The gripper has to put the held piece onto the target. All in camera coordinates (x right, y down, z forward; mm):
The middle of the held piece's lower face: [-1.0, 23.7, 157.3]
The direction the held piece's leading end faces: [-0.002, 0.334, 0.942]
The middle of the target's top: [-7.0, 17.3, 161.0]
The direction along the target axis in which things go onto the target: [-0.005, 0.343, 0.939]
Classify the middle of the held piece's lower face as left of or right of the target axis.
Right
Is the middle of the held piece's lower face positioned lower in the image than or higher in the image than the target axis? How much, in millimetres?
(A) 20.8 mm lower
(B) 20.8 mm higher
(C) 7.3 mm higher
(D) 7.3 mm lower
D
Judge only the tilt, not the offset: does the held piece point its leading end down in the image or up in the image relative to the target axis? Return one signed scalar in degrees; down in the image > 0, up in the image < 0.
-1
